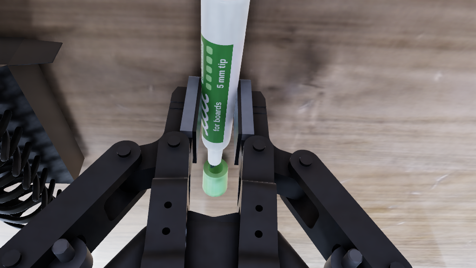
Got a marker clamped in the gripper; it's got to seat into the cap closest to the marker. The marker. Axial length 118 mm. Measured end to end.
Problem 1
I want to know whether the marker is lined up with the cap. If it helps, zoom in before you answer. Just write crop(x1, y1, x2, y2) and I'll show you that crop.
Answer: crop(170, 120, 270, 220)
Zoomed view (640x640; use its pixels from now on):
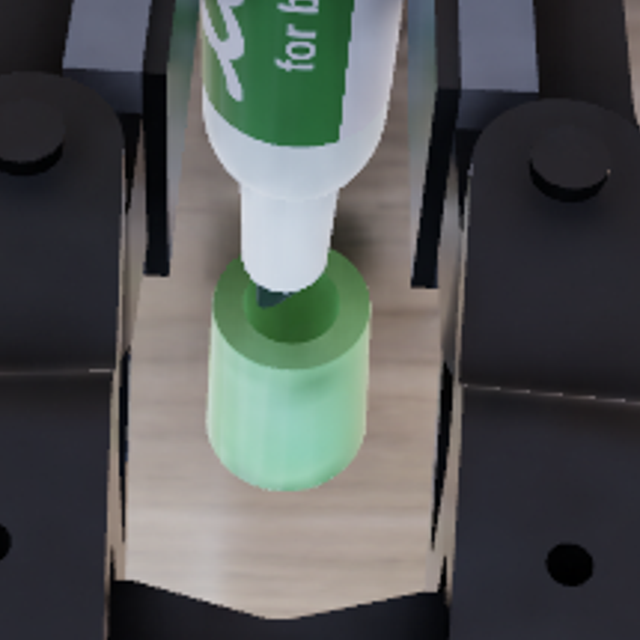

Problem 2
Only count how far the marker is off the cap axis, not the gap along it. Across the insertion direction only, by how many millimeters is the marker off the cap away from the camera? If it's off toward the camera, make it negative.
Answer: -1.8 mm

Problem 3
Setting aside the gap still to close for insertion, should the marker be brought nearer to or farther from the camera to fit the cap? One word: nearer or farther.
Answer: farther
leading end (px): (273,301)
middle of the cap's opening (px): (291,302)
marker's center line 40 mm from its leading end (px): (289,37)
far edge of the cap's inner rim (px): (293,262)
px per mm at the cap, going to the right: 10.1
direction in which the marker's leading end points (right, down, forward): [-0.09, 0.62, 0.78]
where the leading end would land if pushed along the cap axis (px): (272,317)
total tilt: 1 degree
